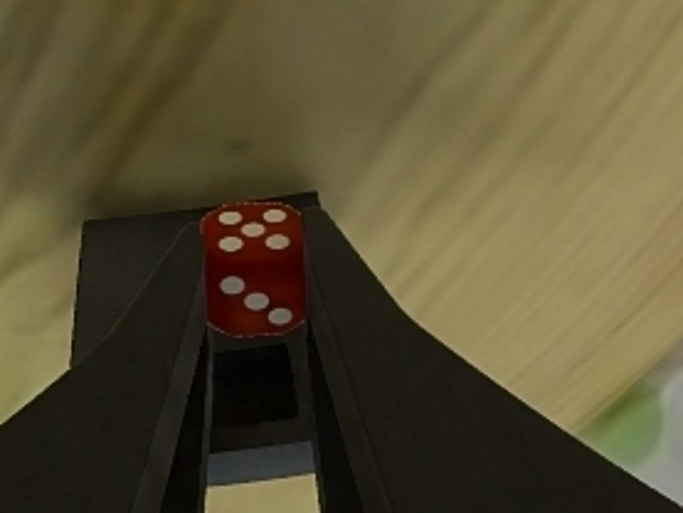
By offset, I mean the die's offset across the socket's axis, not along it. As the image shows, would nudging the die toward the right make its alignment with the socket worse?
Yes
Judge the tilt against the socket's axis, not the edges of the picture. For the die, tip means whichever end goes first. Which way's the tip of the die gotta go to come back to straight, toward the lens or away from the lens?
Away
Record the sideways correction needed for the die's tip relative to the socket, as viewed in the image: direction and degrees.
Right, 7°
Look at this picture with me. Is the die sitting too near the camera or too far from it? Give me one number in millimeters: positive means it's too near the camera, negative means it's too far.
-3 mm
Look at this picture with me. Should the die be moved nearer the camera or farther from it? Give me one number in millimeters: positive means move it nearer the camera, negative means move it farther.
+3 mm
